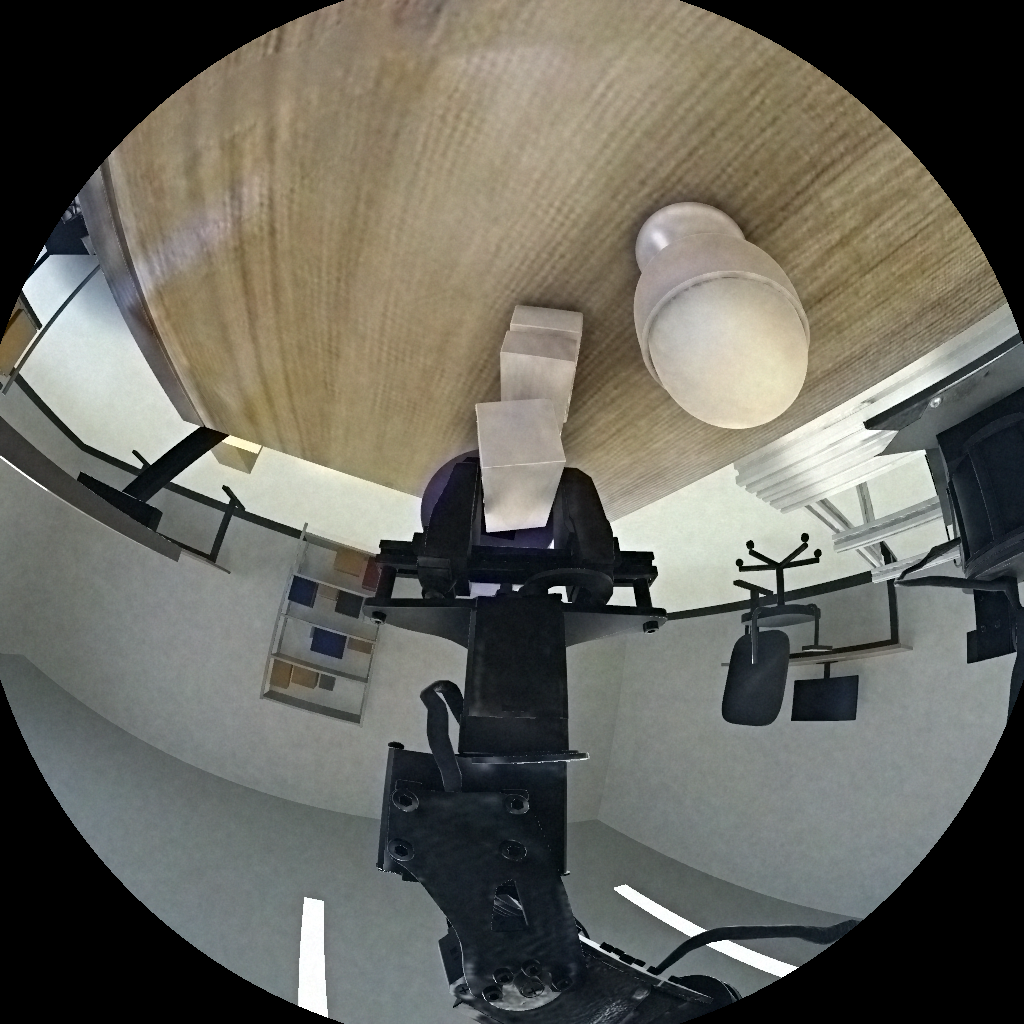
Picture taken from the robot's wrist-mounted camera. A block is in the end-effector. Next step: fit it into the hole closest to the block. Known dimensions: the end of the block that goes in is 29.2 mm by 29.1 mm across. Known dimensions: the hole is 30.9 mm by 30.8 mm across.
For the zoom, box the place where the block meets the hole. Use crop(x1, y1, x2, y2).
crop(370, 380, 600, 610)
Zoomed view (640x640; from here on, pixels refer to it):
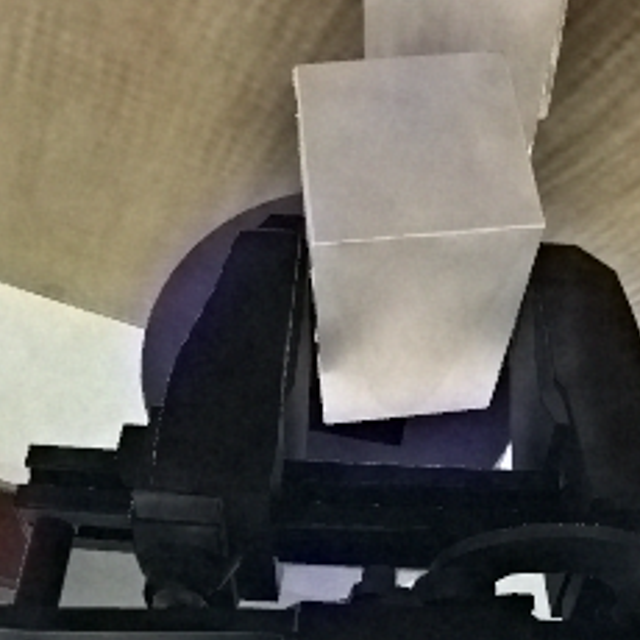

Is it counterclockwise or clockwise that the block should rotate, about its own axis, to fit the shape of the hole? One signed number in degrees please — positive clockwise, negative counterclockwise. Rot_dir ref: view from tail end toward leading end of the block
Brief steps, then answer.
Across its leading end, its midline runs from [316, 350] to [476, 334]
Matched to the hole, that would run from [318, 327] to [476, 356]
So it's rolled about 18° counterclockwise
So: 18

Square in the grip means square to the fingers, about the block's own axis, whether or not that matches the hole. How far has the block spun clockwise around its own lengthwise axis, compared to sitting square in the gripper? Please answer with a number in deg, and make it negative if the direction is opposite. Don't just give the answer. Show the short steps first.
Across its leading end, its midline runs from [316, 350] to [476, 334]
Square in the fingers, that would run from [316, 338] to [477, 346]
So it's rolled about 9° counterclockwise
So: -9

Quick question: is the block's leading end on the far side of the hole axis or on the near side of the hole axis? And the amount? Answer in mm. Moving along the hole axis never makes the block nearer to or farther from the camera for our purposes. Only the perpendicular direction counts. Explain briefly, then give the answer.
Leading end at [397, 342], hole at [333, 353]
Gap along the axis ≈ 2.9 mm
Pushed straight in, it lands at [396, 348]
Its miss has a component of 4.9 px to the far side
Scale that way ≈ 4.98 px/mm
Offset = 4.9 / 4.98 = 1.0 mm
So: Far side, 1.0 mm
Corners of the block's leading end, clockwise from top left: [309, 279], [464, 265], [488, 408], [324, 425]
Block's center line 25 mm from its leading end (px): [402, 276]
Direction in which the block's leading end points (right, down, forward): [-0.03, 0.40, 0.92]
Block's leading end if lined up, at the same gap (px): [332, 346]
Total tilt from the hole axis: 0 deg
